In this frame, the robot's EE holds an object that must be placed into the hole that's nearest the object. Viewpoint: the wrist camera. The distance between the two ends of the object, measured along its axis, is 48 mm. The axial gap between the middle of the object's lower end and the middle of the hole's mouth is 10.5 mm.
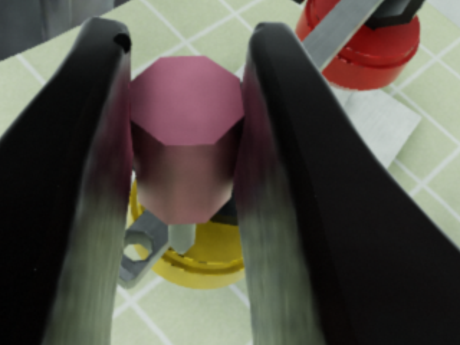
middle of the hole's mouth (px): (137, 246)
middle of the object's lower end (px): (180, 249)
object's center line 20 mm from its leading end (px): (182, 202)
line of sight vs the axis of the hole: 23.8 deg
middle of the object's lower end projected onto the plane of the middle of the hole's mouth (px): (173, 268)
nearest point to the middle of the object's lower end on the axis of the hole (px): (141, 225)
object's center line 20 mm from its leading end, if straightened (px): (198, 205)
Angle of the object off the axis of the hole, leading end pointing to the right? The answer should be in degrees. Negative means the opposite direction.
7.8
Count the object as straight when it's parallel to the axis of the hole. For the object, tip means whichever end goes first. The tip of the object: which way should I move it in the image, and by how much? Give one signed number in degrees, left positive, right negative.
7.8°
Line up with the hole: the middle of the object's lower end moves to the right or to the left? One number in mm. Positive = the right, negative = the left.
-9.1
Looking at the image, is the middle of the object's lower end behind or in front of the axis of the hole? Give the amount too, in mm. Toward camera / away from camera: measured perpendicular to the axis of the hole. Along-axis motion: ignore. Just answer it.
in front, 2.7 mm
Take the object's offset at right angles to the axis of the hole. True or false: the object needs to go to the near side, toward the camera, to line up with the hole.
False
